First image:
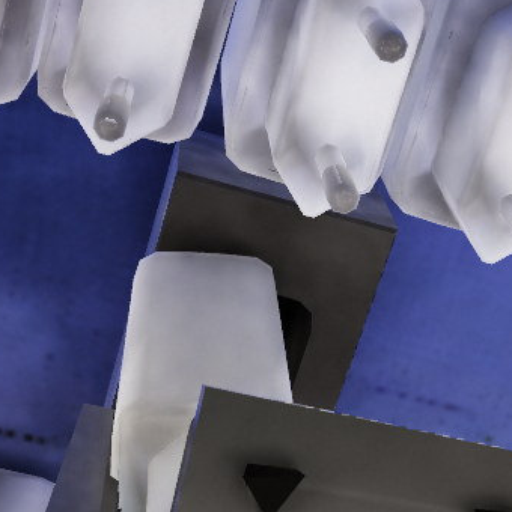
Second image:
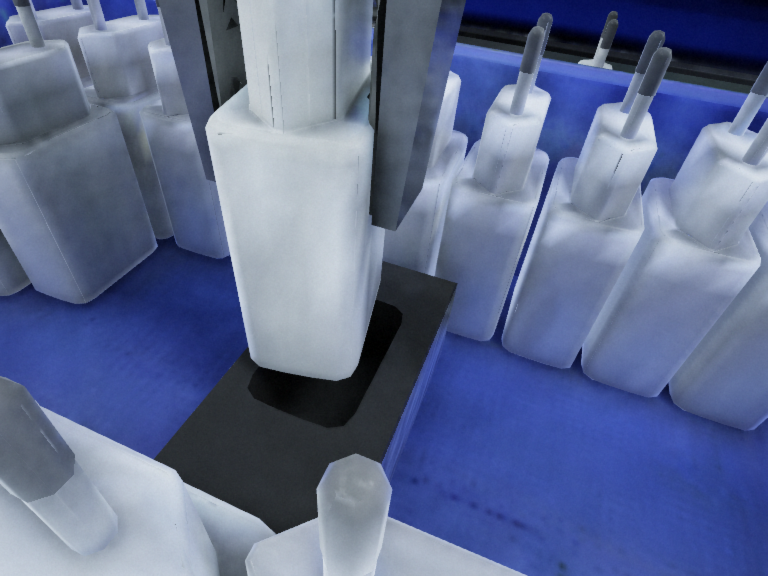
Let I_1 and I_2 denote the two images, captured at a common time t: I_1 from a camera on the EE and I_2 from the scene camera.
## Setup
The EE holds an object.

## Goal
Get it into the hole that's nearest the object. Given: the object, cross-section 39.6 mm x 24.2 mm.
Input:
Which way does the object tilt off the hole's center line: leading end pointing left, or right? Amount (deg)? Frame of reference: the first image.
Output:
0°
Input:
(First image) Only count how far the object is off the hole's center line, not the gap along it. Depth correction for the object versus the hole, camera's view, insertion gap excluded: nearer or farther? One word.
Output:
farther
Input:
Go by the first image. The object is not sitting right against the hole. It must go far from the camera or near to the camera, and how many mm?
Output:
Far from the camera, by 7.9 mm.
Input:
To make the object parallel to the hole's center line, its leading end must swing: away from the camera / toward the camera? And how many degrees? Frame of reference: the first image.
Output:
away, 1°
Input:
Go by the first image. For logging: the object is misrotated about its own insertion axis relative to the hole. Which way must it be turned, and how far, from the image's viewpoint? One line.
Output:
clockwise 12 degrees
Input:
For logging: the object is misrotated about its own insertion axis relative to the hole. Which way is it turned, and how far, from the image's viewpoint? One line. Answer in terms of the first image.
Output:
counterclockwise 12 degrees
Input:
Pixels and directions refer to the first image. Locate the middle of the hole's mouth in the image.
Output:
[222, 386]
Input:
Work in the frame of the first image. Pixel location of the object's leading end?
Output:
[200, 354]
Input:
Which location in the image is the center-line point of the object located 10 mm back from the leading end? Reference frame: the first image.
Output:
[200, 381]
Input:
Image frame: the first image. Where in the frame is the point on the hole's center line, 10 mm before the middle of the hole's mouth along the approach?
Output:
[223, 413]
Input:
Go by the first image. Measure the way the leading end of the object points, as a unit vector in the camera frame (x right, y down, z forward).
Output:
[-0.09, -0.38, 0.92]
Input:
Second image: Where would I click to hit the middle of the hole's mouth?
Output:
[332, 347]
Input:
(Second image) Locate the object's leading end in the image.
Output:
[322, 313]
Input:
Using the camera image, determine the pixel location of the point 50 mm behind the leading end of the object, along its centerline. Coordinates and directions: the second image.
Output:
[316, 114]
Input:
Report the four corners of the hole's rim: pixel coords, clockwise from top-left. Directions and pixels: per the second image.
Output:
[324, 282], [408, 309], [343, 435], [238, 393]
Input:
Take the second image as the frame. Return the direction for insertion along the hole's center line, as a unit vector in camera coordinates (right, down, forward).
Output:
[-0.07, 0.75, 0.66]
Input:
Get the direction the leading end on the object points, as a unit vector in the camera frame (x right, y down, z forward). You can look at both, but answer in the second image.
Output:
[-0.07, 0.73, 0.68]
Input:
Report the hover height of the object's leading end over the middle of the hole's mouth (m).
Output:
0.0028 m
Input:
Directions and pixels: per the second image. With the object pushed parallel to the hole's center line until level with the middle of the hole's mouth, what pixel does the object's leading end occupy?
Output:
[322, 321]
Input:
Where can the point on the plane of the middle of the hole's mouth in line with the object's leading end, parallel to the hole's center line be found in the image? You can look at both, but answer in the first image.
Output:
[200, 347]
